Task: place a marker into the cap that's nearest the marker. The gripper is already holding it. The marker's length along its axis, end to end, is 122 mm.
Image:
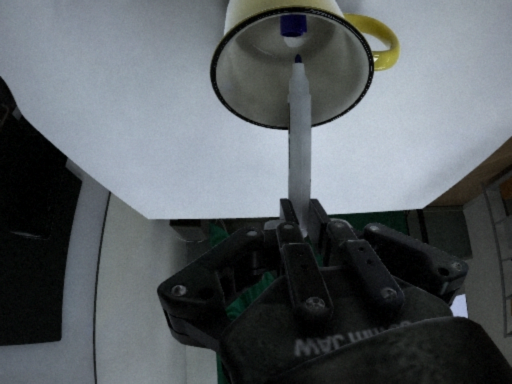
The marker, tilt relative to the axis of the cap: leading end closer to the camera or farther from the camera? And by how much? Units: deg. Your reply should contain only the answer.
Farther, 9 degrees
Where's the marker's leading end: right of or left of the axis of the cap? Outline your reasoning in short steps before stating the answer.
Leading end at (297, 54), cap at (291, 34)
Gap along the axis ≈ 15.6 mm
Pushed straight in, it lands at (297, 32)
Its miss has a component of 5.7 px right
Scale that way ≈ 1.5 px/mm
Offset = 5.7 / 1.5 = 3.8 mm
So: Right
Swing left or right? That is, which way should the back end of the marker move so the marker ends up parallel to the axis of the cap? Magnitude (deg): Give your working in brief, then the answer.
Leading end at (297, 54)
50 mm back along its center line: (299, 127)
If it were straight, that would be at (298, 127)
The difference has a component of 0.9 px right
At about 1.53 px/mm, that's 0.9 / 1.53 = 0.6 mm
Its back end leans asin(0.6 / 50) = 1° that way, so its leading end points left
So: Left, 1 degree
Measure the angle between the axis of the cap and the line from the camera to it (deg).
74 degrees
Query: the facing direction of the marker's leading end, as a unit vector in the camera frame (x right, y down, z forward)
[-0.01, -0.98, -0.19]
